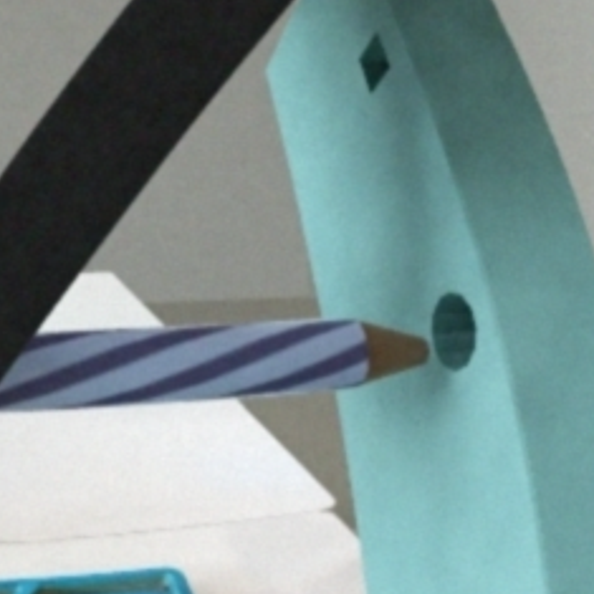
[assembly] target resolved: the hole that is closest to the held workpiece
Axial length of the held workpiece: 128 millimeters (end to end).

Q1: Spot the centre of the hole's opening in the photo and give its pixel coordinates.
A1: [452, 331]
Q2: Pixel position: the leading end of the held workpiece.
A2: [423, 350]
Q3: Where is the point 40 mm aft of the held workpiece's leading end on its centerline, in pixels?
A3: [57, 374]
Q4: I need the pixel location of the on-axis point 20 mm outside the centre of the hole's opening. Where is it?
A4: [293, 343]
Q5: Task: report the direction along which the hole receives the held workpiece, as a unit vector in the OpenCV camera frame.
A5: [0.98, -0.05, 0.17]
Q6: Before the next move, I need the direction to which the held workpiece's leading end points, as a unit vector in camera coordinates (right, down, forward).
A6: [0.98, -0.04, 0.18]
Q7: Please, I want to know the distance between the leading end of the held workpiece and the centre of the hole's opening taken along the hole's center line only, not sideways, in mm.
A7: 4.0 mm
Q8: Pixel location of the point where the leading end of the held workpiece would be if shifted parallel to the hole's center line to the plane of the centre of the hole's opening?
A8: [451, 347]
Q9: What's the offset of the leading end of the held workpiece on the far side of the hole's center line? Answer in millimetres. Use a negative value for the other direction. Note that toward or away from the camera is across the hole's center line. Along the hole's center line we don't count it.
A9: 0.5
